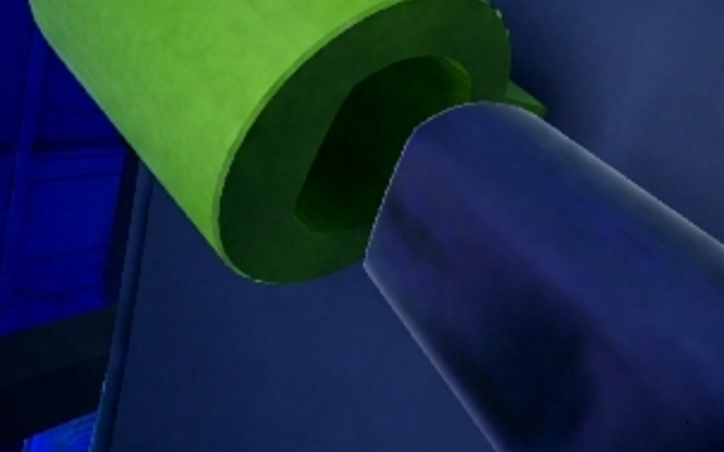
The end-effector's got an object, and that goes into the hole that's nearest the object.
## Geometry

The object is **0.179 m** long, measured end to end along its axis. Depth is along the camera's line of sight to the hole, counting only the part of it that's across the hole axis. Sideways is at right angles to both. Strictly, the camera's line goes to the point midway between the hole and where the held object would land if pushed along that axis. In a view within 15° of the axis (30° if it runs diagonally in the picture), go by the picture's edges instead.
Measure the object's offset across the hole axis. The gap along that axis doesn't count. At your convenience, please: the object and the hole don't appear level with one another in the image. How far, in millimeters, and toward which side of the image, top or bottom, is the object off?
Toward the top, 1.7 mm
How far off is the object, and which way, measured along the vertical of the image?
1.7 mm toward the top
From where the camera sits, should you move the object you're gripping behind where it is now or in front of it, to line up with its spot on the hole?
In front
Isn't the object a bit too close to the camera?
No
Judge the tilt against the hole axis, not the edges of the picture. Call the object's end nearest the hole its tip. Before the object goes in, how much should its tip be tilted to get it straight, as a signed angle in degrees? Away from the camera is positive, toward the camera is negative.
-19°
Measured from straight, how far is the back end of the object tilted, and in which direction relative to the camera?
19°, toward the camera
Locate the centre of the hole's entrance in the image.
(389, 147)
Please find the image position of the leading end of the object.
(461, 198)
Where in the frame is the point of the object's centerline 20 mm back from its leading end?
(543, 277)
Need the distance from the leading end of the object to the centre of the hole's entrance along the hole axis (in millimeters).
14.1
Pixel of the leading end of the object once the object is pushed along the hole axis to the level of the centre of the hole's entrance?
(401, 143)
